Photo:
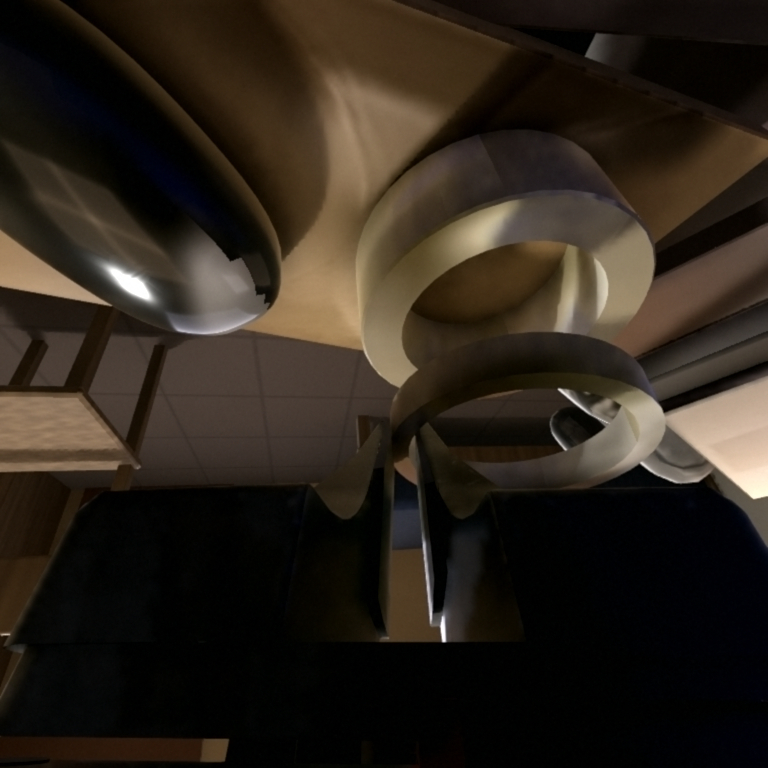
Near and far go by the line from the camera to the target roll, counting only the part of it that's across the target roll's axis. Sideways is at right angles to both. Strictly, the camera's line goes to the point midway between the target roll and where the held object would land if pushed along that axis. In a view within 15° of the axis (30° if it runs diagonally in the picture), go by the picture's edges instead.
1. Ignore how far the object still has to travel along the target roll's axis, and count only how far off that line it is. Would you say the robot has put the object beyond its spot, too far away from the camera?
Yes
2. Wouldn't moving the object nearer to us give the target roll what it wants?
Yes
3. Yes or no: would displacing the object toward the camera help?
Yes
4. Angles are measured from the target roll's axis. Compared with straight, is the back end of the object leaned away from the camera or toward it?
Toward the camera
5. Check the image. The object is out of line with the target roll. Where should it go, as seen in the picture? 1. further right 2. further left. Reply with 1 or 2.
1
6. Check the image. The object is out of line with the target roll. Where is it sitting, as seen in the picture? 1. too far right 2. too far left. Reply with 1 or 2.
2
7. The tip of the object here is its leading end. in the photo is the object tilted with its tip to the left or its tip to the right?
right
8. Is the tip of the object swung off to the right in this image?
Yes.
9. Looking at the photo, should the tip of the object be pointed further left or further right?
It should be pointed further left.
